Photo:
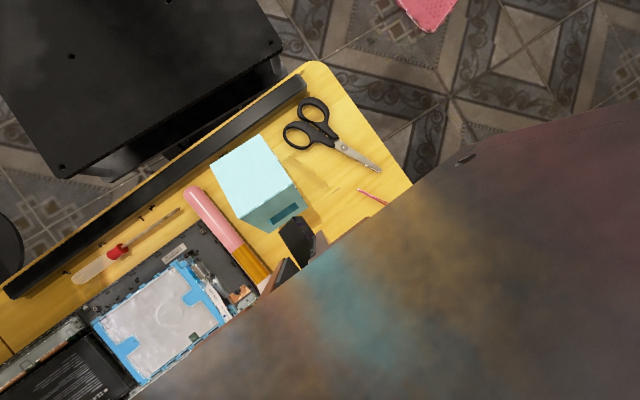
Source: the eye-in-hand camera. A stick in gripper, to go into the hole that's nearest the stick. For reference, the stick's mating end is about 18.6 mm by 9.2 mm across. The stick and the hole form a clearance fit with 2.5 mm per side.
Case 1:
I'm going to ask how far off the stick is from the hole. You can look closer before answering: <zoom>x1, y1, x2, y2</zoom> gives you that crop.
<zoom>250, 160, 350, 260</zoom>
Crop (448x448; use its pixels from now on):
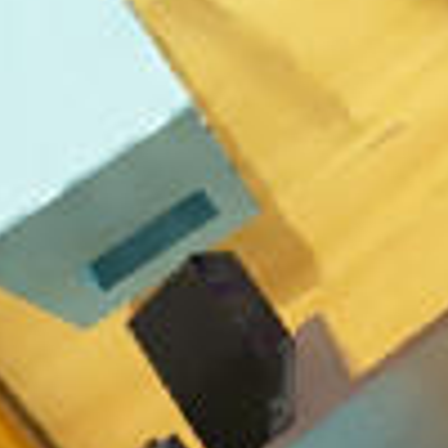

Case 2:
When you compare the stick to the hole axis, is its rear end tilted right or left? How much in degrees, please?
1° right

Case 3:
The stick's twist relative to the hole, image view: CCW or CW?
CCW

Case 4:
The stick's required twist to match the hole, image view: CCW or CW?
CW

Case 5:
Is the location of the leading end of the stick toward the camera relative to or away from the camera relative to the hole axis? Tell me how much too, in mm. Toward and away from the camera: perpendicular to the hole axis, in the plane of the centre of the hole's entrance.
6 mm toward

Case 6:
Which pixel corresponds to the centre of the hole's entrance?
[150, 242]

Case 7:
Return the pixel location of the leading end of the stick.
[175, 284]

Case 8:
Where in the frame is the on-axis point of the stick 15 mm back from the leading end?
[228, 365]

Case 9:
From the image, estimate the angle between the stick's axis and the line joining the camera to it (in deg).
71

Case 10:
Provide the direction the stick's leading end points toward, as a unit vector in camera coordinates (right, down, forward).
[-0.56, -0.76, 0.34]

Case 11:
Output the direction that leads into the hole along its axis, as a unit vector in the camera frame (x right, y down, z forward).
[-0.55, -0.76, 0.34]

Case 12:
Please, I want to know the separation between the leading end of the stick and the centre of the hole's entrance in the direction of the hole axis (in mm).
11

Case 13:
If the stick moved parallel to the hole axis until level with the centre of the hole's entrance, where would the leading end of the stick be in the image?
[141, 230]

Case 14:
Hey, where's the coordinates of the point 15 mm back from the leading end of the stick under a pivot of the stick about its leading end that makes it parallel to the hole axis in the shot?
[226, 366]
